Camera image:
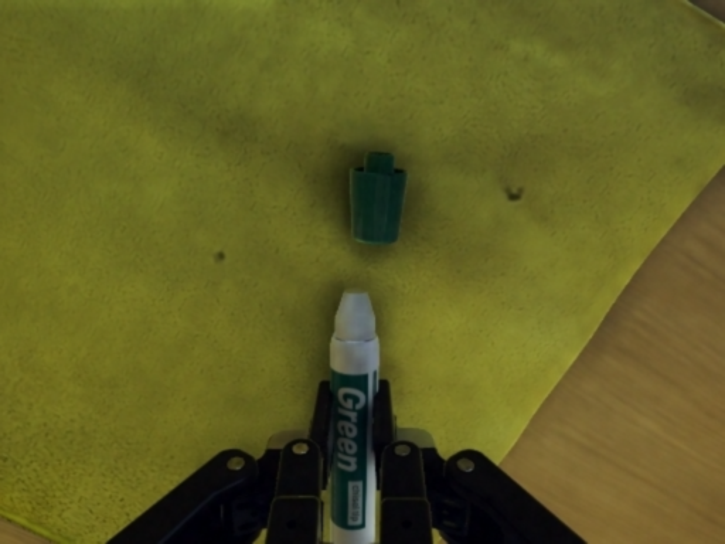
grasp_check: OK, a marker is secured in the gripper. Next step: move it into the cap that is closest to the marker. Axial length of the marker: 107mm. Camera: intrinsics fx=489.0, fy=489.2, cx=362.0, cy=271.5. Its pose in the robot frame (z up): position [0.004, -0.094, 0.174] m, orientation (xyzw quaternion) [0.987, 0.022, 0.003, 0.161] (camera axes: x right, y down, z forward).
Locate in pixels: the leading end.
(355, 290)
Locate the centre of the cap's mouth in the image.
(375, 238)
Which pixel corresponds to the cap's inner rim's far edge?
(375, 232)
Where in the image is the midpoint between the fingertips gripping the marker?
(354, 400)
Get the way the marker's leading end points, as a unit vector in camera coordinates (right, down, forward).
[0.02, -0.98, -0.21]
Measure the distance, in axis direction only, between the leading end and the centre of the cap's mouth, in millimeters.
20 mm
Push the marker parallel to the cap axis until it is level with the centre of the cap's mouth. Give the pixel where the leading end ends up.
(357, 237)
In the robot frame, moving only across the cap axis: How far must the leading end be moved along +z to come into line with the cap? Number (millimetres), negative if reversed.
0
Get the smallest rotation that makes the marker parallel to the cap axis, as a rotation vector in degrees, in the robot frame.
[6, 0, -2]
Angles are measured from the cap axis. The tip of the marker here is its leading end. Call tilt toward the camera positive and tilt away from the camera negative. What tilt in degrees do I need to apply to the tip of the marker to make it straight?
+6°
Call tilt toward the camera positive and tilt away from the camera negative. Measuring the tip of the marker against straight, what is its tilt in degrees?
-6°
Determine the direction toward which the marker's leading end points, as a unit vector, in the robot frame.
[-0.03, 0.99, -0.11]
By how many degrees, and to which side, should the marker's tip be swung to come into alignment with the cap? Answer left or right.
2 degrees, right
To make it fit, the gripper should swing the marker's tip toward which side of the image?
Right
